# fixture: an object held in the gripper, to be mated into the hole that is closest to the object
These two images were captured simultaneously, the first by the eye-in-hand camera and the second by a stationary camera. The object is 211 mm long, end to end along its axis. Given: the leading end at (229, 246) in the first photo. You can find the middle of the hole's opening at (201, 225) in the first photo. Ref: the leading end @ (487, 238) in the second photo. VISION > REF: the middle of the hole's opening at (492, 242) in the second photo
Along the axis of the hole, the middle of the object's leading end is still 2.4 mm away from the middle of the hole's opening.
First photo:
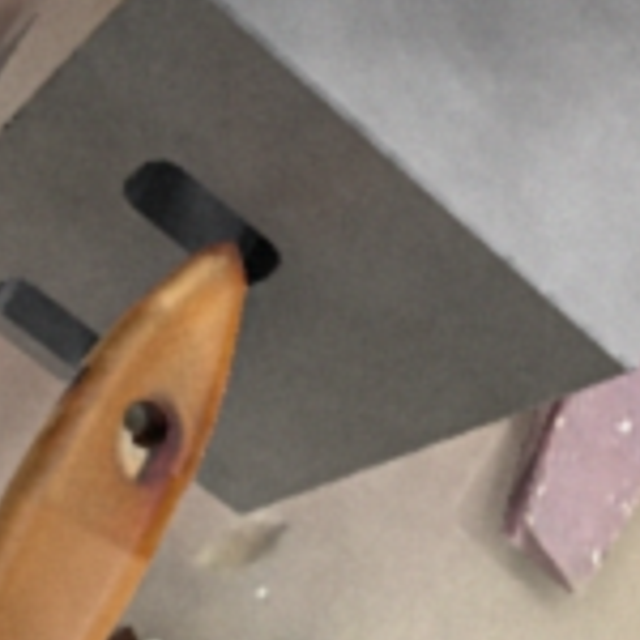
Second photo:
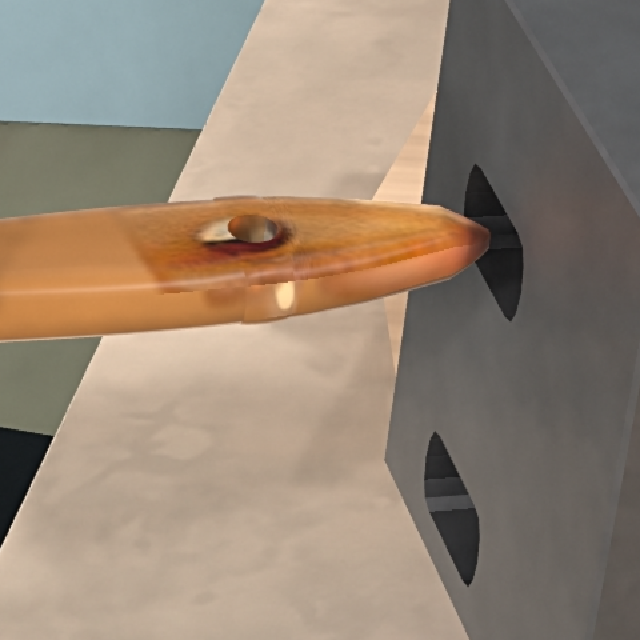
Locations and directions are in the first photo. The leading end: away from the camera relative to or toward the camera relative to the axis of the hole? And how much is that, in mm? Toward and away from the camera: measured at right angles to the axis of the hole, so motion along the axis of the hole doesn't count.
1.9 mm toward
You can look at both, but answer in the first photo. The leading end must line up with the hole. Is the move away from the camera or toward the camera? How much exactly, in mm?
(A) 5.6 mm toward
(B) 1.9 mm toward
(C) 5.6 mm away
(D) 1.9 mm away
D
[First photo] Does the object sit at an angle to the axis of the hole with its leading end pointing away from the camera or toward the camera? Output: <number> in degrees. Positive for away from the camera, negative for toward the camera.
-1
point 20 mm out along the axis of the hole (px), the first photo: (141, 336)
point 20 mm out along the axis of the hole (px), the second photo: (347, 251)
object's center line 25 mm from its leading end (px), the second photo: (302, 254)
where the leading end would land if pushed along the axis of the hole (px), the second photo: (505, 237)
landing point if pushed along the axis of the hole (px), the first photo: (236, 234)
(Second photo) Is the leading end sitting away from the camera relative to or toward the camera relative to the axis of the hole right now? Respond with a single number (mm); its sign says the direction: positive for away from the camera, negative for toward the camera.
-5.1
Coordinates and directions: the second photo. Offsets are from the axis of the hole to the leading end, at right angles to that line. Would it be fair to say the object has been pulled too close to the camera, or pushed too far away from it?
pulled
